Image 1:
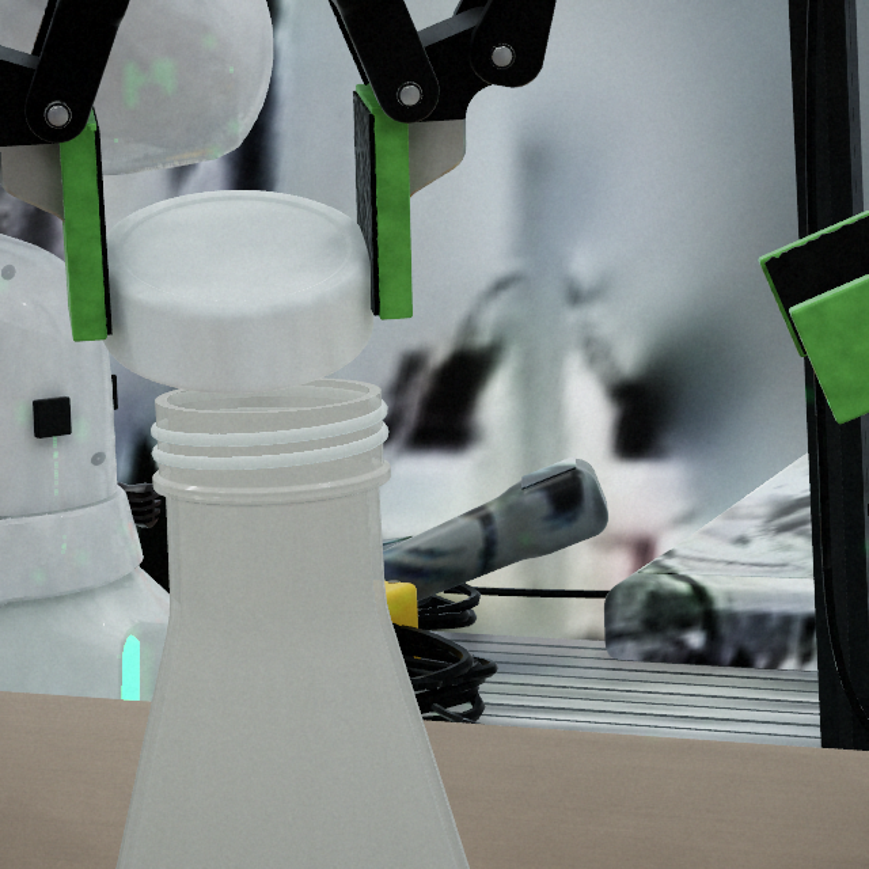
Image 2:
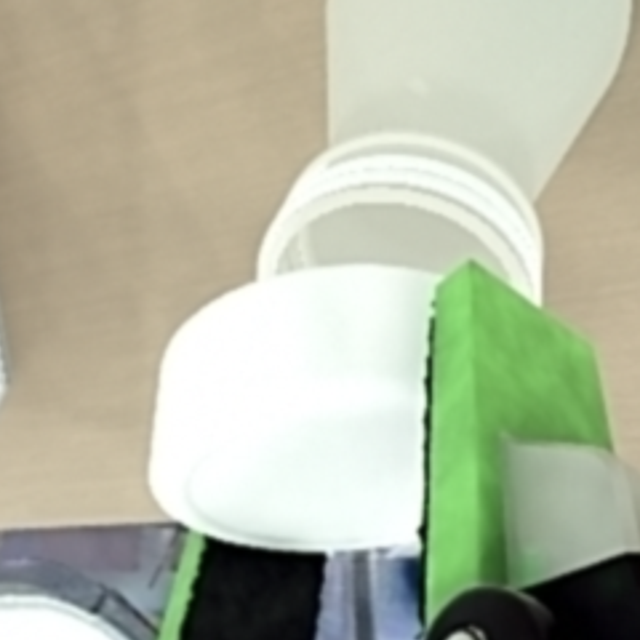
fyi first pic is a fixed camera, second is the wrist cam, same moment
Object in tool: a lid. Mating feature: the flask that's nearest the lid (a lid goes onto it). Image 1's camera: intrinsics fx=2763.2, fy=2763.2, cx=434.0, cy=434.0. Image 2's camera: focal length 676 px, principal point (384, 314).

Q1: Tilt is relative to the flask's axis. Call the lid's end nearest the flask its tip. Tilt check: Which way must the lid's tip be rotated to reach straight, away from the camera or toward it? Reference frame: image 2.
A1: The tip must be rotated 10° away from the camera.
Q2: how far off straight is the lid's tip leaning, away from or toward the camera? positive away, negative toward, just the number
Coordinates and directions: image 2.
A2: -10°
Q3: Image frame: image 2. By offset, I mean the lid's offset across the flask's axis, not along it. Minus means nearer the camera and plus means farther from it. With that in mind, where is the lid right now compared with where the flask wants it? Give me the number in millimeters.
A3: +4.0 mm
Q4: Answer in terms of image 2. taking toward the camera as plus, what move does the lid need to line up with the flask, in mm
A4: +4.0 mm
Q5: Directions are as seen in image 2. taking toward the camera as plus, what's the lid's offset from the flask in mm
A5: -4.0 mm
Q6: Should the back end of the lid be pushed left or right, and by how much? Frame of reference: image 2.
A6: Left, 19°
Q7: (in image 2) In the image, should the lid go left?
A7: No
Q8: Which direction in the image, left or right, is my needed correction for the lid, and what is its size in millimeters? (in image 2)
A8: Right, 3.5 mm
